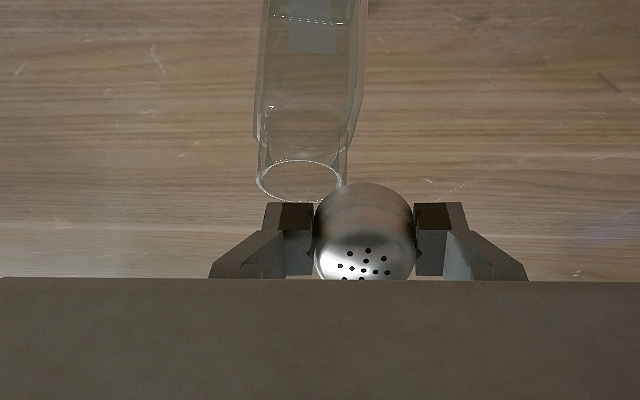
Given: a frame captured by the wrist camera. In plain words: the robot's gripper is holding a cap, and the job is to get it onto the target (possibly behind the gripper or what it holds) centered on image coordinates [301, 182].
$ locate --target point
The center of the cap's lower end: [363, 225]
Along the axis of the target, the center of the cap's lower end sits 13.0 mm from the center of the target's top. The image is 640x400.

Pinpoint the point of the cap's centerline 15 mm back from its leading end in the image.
[363, 254]

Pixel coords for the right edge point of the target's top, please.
[347, 183]

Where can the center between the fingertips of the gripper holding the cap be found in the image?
[363, 217]

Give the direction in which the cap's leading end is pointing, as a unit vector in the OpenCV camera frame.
[0.06, -0.55, 0.83]

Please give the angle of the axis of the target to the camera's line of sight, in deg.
59

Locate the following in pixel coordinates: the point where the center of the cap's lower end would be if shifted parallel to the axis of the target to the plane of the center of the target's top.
[363, 190]

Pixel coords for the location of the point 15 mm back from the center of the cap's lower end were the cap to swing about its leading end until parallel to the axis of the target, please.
[363, 268]

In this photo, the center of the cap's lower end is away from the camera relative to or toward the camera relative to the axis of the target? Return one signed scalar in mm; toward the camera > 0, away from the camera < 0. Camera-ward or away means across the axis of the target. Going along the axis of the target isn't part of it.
-4

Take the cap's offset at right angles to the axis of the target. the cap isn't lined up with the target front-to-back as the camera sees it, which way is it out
back, away from the camera

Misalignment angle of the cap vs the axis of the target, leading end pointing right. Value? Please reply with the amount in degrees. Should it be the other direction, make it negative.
1

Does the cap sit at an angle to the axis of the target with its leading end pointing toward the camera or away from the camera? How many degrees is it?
27° away

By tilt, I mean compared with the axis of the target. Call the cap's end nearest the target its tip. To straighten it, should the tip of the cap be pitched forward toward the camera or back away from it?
The tip should be pitched forward toward the camera.
